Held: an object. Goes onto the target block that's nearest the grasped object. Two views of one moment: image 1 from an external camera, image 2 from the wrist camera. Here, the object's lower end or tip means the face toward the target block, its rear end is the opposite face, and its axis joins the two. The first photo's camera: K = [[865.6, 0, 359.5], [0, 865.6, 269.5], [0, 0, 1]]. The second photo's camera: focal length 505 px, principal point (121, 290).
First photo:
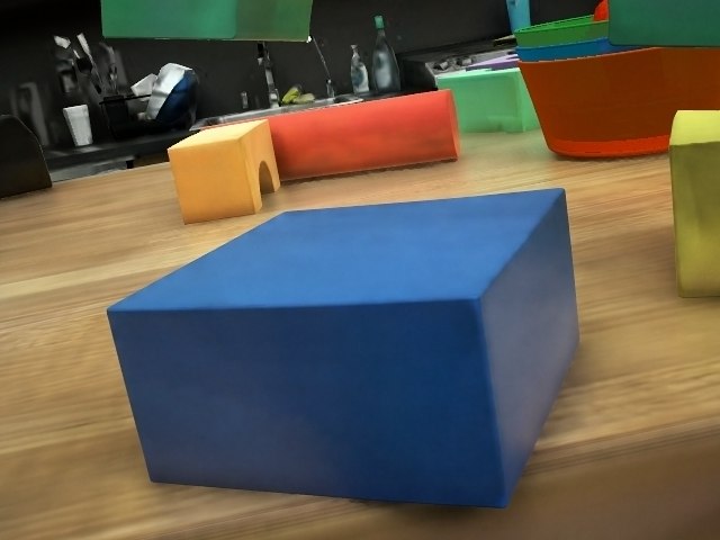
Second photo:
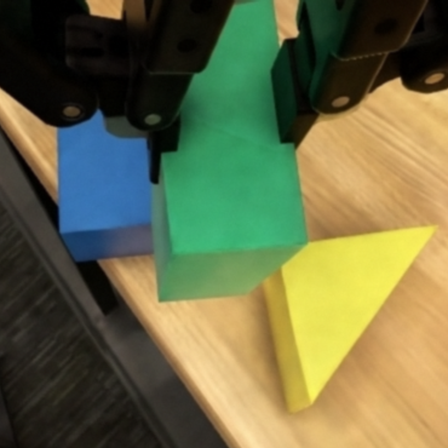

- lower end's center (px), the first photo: (432, 43)
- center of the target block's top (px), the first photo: (355, 242)
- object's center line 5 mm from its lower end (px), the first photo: (432, 19)
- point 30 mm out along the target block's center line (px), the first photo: (330, 99)
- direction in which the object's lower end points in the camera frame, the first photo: [-0.02, 0.97, 0.25]
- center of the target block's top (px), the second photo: (128, 162)
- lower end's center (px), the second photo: (185, 130)
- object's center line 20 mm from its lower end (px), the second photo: (189, 105)
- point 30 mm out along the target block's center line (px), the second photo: (120, 125)
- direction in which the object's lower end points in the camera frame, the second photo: [0.03, 0.19, 0.98]
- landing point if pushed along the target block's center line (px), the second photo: (185, 176)
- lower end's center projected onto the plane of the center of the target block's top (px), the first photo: (454, 204)
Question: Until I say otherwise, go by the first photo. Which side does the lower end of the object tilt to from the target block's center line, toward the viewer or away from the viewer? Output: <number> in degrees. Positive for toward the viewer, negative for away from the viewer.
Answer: 1
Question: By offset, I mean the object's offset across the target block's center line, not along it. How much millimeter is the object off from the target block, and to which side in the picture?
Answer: 22.7 mm to the right
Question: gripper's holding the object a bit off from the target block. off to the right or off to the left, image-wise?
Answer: to the right
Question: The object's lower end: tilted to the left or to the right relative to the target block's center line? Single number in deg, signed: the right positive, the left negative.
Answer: -10
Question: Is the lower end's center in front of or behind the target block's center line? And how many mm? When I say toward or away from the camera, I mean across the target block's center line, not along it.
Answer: 21.9 mm behind
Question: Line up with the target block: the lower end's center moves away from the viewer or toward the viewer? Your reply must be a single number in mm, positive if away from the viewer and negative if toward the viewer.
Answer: -21.9
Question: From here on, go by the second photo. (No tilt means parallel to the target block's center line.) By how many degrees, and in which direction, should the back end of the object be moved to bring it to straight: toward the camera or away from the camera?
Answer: 9°, away from the camera
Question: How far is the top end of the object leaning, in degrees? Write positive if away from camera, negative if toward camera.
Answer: -9°
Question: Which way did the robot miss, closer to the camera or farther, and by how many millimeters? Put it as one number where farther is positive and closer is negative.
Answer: -13.2 mm
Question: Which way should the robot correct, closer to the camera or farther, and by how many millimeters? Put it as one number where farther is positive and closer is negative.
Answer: +13.2 mm
